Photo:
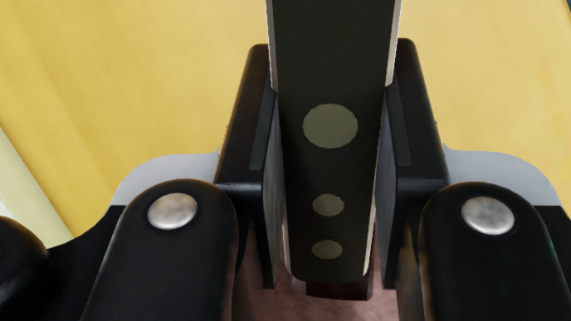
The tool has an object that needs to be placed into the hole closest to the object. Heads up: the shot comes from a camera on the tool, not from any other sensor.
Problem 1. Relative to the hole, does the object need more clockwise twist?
Yes.
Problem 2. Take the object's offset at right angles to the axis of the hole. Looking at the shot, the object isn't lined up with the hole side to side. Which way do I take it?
Right
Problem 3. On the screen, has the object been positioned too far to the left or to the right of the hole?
It has been positioned too far to the left.
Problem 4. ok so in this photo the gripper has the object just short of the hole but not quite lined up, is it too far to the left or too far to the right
too far to the left
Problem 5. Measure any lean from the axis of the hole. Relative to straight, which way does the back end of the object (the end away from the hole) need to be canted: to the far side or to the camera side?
Far side
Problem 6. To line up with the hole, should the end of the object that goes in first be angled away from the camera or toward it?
toward
